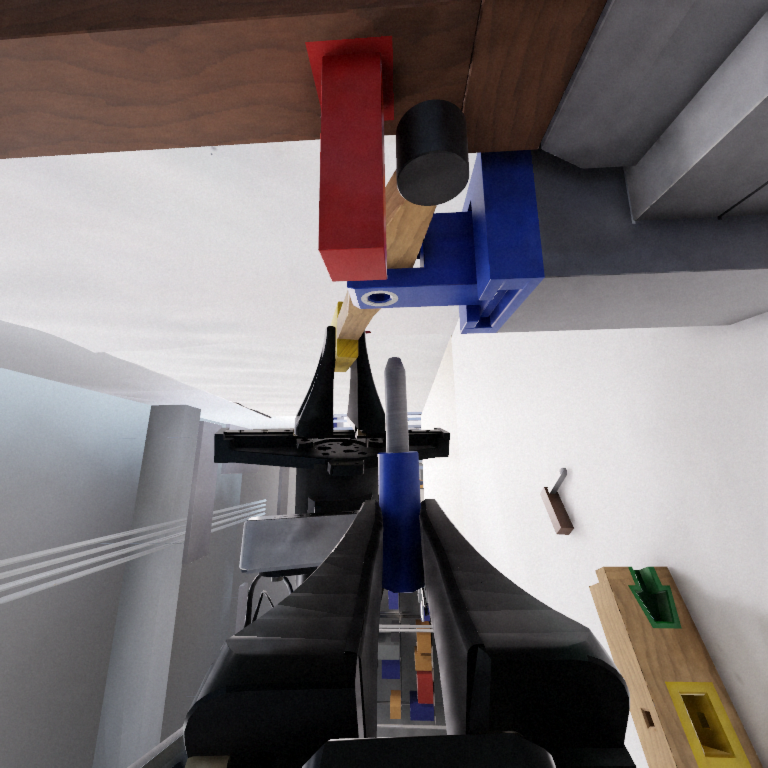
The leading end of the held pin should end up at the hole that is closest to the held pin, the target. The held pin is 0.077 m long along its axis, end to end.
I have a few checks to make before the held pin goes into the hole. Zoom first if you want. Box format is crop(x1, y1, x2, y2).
crop(300, 250, 500, 450)
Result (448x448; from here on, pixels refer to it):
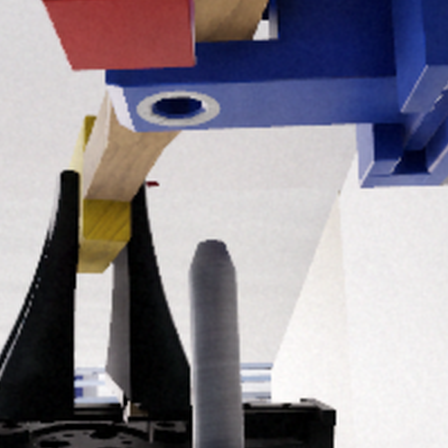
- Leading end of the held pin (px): (211, 242)
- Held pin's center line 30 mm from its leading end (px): (218, 425)
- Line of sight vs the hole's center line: 66°
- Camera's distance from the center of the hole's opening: 13.8 cm
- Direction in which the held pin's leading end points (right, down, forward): [-0.03, -0.98, 0.17]
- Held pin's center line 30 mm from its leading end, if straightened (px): (217, 425)
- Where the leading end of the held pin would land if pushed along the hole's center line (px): (205, 92)
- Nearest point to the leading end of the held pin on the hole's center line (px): (182, 252)
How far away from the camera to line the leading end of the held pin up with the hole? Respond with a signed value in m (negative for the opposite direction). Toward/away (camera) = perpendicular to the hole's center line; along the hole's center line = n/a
+0.0064
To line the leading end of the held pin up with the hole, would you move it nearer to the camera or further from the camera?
Further
